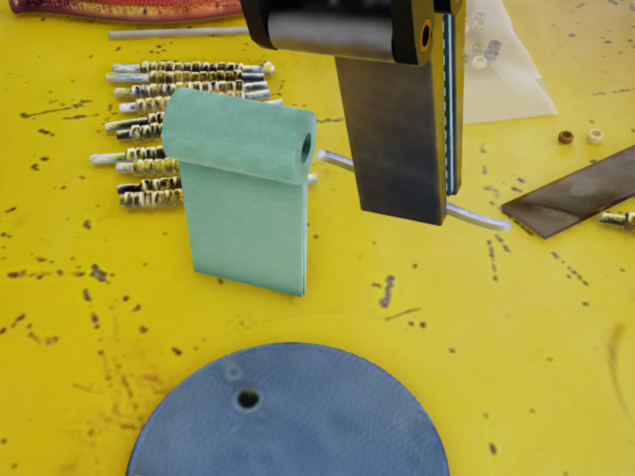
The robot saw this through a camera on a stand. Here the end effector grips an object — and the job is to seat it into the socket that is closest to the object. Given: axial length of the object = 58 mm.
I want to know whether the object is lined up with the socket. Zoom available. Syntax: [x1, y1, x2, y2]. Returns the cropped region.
[270, 80, 370, 180]
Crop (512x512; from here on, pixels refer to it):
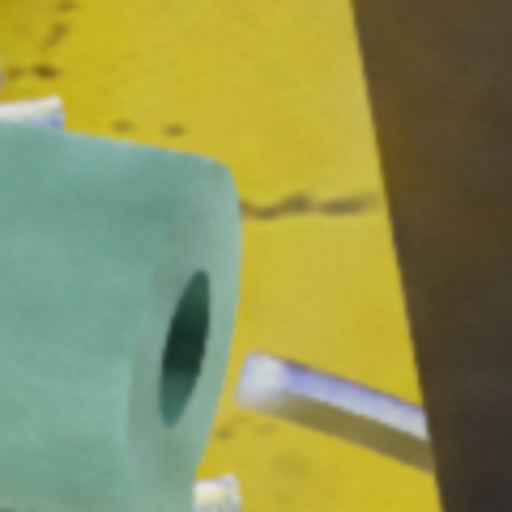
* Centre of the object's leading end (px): (237, 373)
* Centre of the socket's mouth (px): (185, 348)
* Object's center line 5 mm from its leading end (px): (320, 407)
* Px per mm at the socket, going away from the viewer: 4.5
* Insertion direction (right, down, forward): [-0.96, -0.21, 0.21]
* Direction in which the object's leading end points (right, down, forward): [-0.91, -0.39, 0.12]
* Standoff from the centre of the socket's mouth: 2.8 mm
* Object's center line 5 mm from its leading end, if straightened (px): (324, 390)
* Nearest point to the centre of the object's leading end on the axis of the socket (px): (234, 358)

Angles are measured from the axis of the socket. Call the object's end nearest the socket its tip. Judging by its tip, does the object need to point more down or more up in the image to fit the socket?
down

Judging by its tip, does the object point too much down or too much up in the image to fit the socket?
up

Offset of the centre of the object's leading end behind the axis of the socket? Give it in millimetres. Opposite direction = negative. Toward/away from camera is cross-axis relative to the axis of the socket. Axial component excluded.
1.3
